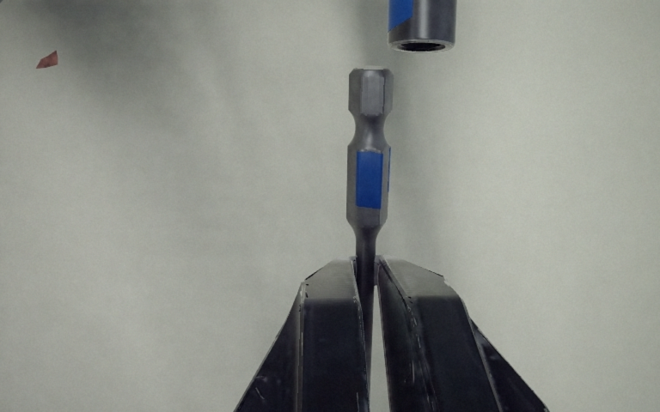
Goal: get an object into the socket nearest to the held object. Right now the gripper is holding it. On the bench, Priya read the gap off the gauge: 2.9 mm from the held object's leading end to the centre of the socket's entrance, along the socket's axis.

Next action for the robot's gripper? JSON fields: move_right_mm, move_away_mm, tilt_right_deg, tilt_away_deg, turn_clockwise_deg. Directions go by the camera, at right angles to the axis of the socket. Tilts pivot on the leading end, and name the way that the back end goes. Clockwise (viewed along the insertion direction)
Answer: {"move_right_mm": 7.5, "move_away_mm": -1.6, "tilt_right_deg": 1, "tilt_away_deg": -15, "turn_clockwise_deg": 0}
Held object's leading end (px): (371, 67)
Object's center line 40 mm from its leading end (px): (364, 293)
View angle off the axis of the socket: 80°
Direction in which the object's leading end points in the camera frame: [0.01, -0.94, -0.34]
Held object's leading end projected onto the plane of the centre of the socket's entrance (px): (372, 48)
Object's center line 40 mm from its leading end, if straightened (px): (363, 316)
